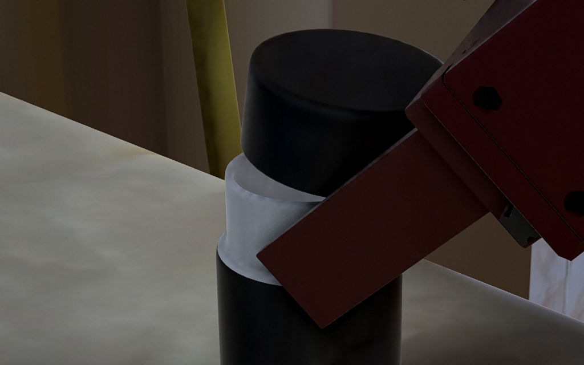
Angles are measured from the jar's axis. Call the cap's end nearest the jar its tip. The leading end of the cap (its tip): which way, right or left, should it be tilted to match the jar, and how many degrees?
Right, 8°

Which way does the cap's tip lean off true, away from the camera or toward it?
Away

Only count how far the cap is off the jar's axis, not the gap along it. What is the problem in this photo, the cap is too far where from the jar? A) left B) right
B

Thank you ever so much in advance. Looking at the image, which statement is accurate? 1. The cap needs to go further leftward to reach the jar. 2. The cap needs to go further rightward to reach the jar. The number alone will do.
1

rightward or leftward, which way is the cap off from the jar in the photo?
rightward

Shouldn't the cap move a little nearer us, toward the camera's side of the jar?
No
